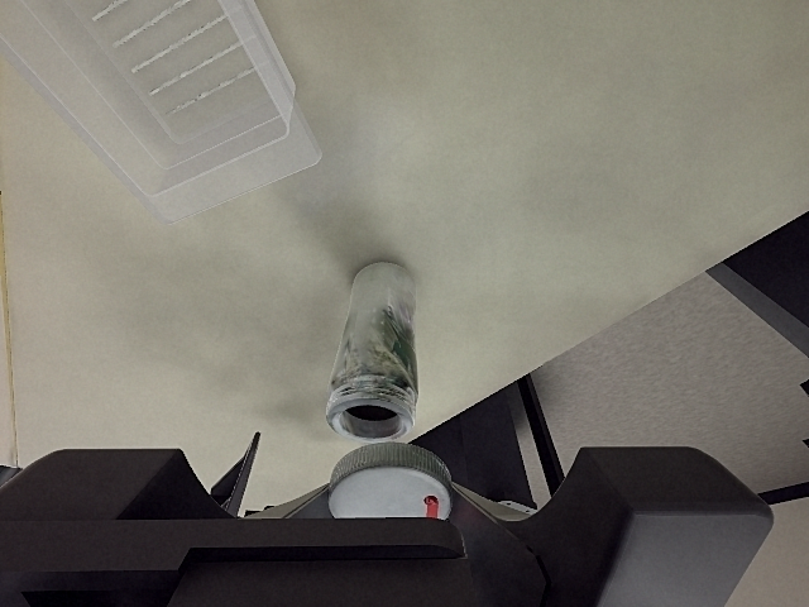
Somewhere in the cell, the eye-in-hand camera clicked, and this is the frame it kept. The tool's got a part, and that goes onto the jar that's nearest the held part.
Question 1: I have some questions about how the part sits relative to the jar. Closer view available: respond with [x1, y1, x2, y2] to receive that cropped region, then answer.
[300, 370, 510, 580]
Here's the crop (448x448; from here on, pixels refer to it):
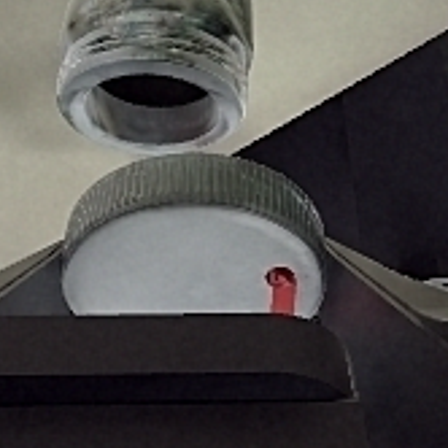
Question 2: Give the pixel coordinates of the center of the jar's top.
(151, 112)
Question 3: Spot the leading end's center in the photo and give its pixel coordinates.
(195, 236)
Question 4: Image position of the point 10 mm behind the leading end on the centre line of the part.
(193, 286)
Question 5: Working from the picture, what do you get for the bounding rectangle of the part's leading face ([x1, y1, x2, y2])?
[68, 149, 323, 310]
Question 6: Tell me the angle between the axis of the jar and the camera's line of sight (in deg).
61.4 deg
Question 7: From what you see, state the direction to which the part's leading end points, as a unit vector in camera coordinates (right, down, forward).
[0.00, -0.46, 0.89]
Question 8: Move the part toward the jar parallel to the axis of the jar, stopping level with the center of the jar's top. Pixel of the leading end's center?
(201, 110)
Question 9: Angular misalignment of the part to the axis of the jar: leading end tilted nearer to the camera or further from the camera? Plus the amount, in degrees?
Further, 13.0 deg
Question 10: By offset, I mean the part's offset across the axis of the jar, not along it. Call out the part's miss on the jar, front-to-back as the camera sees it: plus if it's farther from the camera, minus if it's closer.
-2.4 mm
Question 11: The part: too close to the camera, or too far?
Too close
